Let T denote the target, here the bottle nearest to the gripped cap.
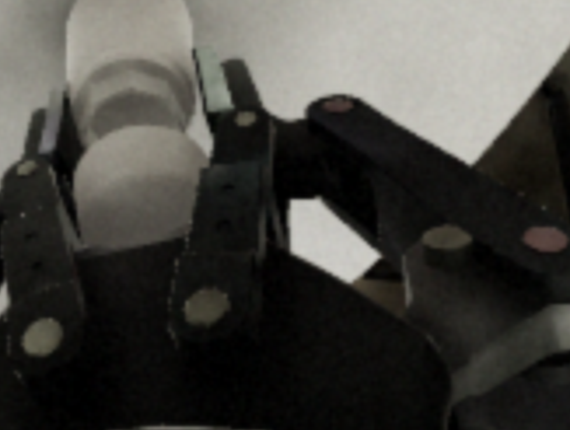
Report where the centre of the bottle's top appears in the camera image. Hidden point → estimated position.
(132, 135)
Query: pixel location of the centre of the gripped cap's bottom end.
(143, 185)
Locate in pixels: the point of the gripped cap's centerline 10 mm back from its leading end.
(145, 215)
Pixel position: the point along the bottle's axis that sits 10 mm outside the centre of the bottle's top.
(134, 157)
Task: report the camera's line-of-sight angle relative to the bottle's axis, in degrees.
32.1 degrees
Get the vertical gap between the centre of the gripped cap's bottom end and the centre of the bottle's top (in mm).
21.4 mm
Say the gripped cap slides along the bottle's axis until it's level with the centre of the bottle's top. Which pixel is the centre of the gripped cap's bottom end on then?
(140, 136)
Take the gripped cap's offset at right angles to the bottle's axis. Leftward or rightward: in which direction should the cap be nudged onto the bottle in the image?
Leftward
